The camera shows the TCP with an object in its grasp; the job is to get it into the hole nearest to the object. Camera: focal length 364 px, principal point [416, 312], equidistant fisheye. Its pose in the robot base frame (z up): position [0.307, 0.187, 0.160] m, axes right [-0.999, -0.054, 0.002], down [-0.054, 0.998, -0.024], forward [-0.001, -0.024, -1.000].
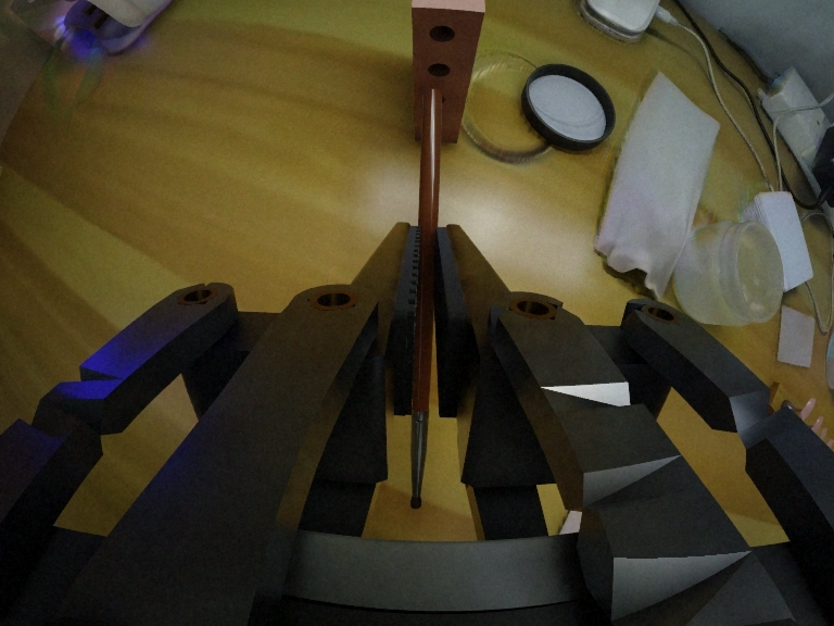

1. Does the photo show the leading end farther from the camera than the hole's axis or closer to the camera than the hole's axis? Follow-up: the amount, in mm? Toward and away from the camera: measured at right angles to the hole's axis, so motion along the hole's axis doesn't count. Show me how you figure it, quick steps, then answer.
Leading end at [432, 91], hole at [439, 70]
Gap along the axis ≈ 8.0 mm
Pushed straight in, it lands at [433, 74]
Its miss has a component of 4.4 px farther from the camera
Scale that way ≈ 1.69 px/mm
Offset = 4.4 / 1.69 = 2.6 mm
Answer: Farther, 2.6 mm

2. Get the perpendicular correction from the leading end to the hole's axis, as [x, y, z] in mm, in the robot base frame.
[-1.8, 0.0, 2.7]

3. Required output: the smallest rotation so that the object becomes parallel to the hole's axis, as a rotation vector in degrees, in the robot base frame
[8, 0, -1]

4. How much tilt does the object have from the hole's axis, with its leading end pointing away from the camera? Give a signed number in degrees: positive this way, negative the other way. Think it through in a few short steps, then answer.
Leading end at [432, 91]
50 mm back along its center line: [427, 231]
If it were straight, that would be at [425, 227]
The difference has a component of 5.4 px farther from the camera
At about 0.81 px/mm, that's 5.4 / 0.81 = 6.7 mm
Its tail end leans asin(6.7 / 50) = 8° that way, so its leading end points closer to the camera
Answer: -8

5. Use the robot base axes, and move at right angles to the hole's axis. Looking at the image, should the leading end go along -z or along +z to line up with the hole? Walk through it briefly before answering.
Move right ≈ 1.9 mm, along [-1.00, 0.00, 0.02]
Move farther from the camera ≈ -2.6 mm, along [-0.02, 0.00, -1.00]
z: 1.9 × 0.02 + -2.6 × -1.0 = 2.6 mm
Answer: +z

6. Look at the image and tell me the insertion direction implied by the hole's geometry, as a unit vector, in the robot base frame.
[0.00, -1.00, 0.00]

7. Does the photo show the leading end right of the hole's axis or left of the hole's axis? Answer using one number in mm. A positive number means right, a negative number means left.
-1.9

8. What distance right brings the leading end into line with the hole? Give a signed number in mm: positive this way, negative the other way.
1.9

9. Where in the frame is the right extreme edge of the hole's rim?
[450, 70]

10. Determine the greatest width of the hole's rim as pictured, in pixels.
22 px

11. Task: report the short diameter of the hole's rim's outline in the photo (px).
13 px

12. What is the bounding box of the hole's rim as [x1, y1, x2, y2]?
[428, 63, 450, 76]

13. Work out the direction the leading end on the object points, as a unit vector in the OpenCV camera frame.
[0.04, -0.99, -0.11]

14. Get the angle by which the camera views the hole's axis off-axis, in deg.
50°

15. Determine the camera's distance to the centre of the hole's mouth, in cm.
13.5 cm
